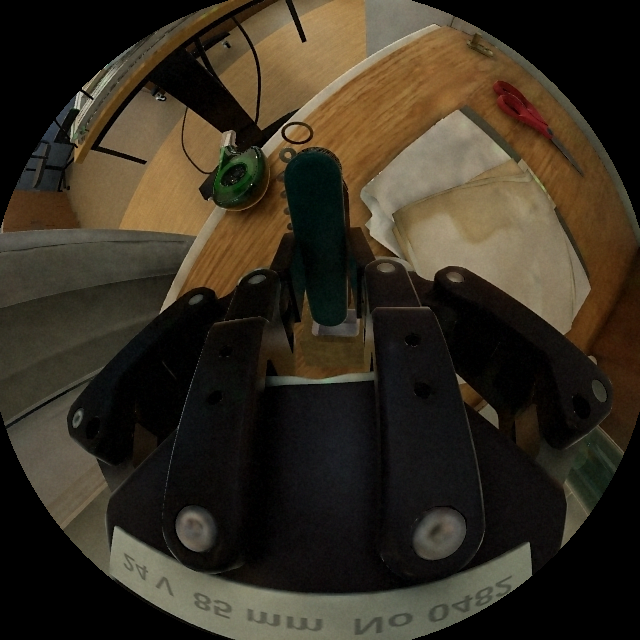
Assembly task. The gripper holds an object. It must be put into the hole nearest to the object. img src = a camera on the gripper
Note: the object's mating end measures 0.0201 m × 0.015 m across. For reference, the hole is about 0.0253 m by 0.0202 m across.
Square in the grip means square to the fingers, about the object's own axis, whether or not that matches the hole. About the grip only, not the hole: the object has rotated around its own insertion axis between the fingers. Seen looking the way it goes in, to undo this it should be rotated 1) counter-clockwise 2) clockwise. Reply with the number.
1

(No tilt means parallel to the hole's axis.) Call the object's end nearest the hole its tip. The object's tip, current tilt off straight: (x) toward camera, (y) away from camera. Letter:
y

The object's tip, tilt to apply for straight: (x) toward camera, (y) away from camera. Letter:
x

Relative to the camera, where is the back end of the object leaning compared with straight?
Toward the camera

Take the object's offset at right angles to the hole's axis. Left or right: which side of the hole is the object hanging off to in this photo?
left

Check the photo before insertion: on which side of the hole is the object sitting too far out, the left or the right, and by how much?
The left, 3 mm
